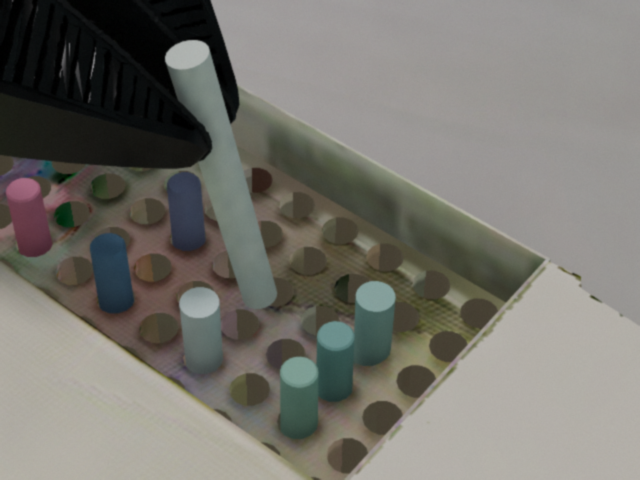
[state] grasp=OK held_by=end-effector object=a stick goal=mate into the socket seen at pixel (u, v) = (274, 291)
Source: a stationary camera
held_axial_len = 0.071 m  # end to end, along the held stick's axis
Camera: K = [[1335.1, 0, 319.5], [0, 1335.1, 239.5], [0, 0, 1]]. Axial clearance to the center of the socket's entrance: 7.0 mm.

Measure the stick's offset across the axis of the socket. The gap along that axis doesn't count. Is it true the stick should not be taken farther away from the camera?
No
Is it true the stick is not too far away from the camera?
Yes
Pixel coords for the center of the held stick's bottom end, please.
(260, 297)
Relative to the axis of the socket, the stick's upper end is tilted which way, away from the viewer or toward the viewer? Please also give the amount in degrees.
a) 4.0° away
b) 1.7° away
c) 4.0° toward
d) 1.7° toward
b
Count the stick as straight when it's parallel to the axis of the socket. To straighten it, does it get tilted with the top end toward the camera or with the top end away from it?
Top toward
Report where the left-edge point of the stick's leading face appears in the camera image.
(243, 299)
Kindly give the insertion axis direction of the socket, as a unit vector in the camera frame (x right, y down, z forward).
[-0.01, 0.67, 0.74]
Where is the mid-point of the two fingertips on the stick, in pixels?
(216, 136)
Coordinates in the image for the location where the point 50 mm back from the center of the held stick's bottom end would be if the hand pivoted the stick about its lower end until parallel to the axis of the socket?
(255, 136)
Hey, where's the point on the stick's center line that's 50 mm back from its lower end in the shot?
(211, 134)
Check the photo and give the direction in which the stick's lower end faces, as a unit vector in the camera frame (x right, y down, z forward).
[0.16, 0.68, 0.72]
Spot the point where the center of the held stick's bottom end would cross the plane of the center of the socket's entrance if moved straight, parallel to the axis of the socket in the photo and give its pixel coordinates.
(261, 316)
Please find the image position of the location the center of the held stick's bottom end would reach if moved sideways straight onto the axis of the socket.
(274, 272)
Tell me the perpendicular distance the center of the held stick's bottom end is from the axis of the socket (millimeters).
7.9 mm
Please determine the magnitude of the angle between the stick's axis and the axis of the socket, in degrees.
10.1°
